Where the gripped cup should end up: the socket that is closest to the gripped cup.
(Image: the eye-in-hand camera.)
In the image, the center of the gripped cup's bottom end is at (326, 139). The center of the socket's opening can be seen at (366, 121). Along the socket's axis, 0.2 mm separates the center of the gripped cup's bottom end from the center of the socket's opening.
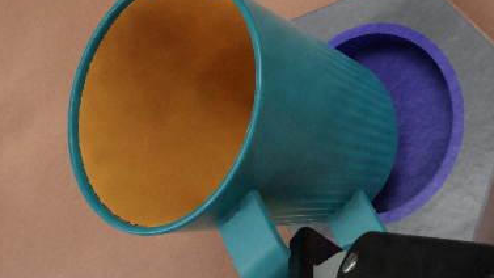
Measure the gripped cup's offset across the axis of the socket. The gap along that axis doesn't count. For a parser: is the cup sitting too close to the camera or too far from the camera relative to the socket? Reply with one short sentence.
It is too far from the camera.
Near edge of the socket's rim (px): (449, 144)
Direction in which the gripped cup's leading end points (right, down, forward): [0.53, 0.21, 0.82]
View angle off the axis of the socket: 31 deg
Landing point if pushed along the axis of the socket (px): (326, 139)
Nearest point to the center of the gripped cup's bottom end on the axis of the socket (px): (366, 121)
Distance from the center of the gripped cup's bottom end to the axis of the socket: 20 mm
